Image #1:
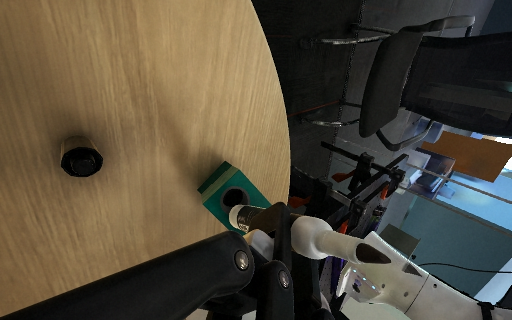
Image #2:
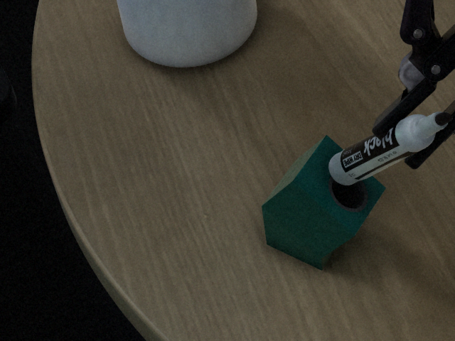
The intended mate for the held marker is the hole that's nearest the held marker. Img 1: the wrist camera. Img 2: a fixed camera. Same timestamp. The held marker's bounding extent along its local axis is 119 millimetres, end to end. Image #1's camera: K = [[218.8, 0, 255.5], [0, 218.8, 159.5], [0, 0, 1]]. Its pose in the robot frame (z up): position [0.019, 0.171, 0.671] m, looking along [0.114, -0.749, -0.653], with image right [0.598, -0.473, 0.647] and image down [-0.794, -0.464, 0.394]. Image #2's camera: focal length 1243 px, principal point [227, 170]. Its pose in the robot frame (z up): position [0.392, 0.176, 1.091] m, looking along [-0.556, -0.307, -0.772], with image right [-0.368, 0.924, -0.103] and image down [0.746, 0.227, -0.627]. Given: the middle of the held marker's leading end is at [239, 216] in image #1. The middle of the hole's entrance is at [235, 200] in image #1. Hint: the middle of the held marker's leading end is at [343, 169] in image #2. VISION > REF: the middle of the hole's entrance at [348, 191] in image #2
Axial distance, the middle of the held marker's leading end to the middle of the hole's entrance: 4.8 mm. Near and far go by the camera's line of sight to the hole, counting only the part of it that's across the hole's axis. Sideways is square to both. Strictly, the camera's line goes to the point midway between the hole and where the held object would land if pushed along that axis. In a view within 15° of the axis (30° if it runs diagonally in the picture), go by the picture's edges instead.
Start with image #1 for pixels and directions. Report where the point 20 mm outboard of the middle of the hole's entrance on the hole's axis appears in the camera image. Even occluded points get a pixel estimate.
[240, 207]
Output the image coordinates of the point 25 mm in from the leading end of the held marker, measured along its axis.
[253, 220]
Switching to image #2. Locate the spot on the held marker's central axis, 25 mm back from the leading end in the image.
[362, 159]
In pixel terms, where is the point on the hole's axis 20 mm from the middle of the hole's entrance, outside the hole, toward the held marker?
[367, 177]
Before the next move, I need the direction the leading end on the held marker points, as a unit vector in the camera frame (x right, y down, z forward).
[-0.31, 0.20, 0.93]
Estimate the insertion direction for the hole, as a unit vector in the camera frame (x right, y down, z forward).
[-0.44, 0.39, 0.81]
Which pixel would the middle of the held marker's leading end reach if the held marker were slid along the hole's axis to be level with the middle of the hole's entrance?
[339, 172]
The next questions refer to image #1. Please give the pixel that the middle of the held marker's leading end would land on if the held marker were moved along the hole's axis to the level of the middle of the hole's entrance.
[238, 214]
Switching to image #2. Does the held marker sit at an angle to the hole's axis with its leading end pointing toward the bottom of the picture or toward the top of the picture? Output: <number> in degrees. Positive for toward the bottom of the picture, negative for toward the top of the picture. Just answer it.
-5
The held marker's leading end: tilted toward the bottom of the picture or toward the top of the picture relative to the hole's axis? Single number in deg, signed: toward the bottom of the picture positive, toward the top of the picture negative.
-5
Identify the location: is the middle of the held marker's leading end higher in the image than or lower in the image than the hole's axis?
higher
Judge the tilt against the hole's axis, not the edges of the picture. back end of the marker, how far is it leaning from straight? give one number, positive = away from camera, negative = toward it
-14°
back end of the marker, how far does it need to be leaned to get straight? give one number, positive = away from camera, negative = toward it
+14°
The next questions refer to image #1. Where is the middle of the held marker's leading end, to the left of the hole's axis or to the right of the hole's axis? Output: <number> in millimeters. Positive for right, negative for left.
+2
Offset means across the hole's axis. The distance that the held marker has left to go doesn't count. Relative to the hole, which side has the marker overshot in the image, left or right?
Right
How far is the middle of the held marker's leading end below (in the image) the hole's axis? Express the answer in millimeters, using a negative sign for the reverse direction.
+11
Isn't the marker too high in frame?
No
